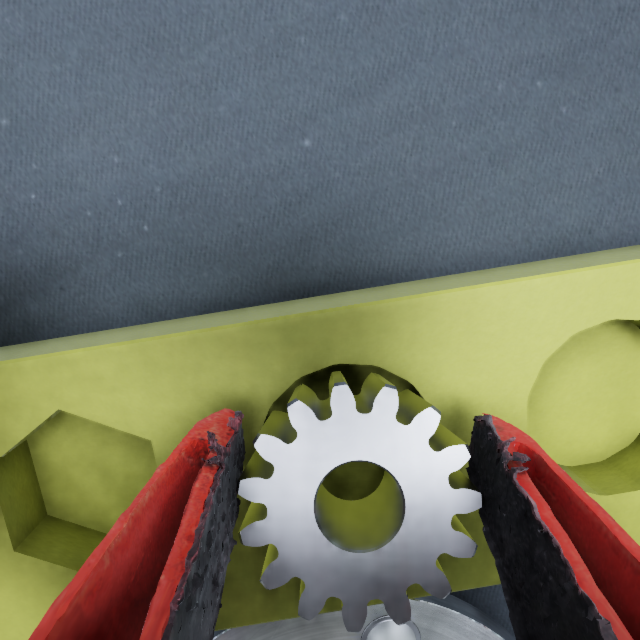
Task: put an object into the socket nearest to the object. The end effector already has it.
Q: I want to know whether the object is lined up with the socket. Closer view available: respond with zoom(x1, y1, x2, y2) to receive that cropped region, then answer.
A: zoom(120, 250, 490, 620)
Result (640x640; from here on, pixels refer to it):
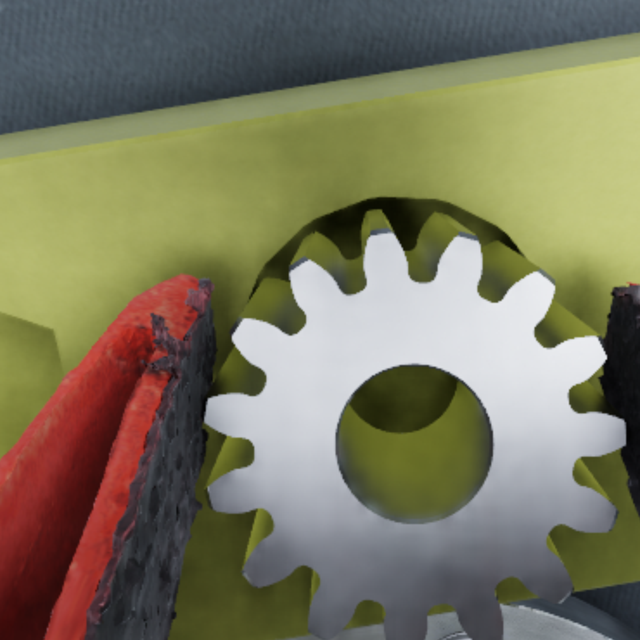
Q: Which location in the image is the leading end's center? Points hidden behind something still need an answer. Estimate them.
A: (399, 373)
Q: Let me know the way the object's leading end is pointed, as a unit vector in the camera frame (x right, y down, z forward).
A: [0.01, 0.03, 1.00]
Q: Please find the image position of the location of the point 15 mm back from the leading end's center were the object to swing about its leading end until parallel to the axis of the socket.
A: (412, 435)
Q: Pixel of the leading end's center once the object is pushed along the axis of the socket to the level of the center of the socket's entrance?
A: (395, 355)
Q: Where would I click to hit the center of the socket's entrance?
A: (398, 351)
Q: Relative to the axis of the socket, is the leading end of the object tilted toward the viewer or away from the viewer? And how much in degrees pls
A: 11° away
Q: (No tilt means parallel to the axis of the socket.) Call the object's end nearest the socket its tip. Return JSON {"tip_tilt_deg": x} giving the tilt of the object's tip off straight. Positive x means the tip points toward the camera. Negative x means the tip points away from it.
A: {"tip_tilt_deg": -11}
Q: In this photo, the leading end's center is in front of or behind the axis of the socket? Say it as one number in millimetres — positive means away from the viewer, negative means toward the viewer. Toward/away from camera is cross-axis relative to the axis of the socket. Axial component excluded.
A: 0.5
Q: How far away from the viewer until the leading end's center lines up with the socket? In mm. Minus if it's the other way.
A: -0.5
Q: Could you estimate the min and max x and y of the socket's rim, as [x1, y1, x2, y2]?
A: [238, 196, 557, 495]
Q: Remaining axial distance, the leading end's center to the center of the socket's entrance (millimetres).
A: 5.2 mm
